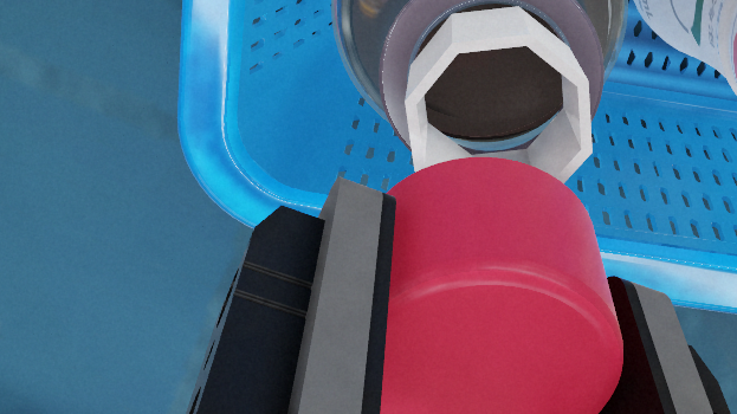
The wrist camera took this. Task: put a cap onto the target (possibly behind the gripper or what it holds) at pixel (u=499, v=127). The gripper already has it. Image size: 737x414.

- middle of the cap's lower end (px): [477, 255]
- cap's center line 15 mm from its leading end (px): [483, 341]
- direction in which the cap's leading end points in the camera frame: [-0.01, -0.54, 0.84]
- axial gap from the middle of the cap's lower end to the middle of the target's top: 0.0057 m
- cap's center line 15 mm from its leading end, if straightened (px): [482, 320]
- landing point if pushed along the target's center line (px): [476, 235]

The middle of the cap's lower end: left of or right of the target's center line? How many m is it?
0.0046 m left

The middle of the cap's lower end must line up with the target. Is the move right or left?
right

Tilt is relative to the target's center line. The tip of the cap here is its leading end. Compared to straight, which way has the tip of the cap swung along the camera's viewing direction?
Toward the camera

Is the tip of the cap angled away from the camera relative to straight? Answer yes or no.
no

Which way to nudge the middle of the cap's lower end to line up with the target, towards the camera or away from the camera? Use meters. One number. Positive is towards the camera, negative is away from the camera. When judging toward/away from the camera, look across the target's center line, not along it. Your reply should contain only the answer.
0.0149
